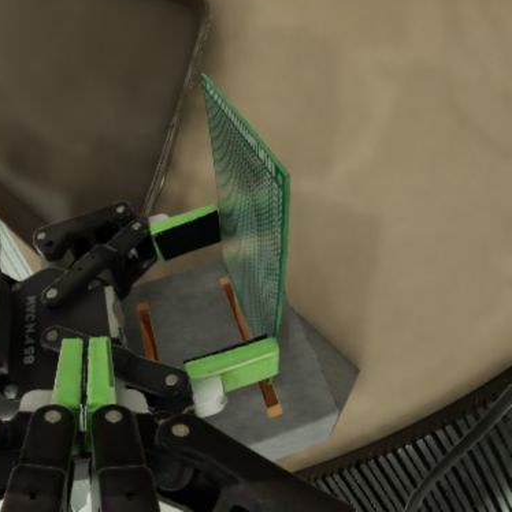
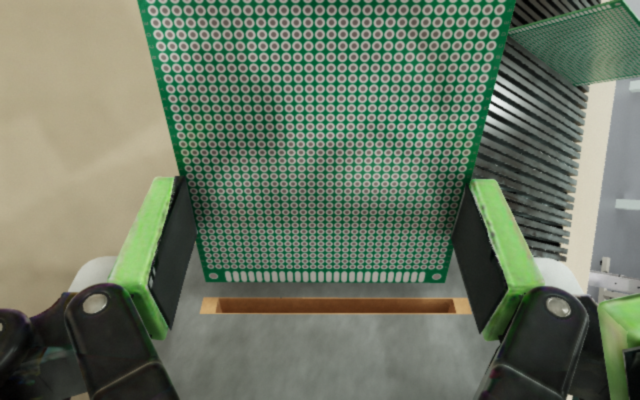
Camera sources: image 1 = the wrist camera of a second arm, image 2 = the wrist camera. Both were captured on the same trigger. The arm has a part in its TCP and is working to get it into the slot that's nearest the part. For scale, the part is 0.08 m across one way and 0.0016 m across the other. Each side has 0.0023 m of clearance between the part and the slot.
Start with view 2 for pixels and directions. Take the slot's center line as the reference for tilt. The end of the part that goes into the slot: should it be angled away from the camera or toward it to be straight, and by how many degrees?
Away from the camera, 4°

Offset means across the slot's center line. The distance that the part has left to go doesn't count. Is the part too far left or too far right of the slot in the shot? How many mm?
Left, 4 mm
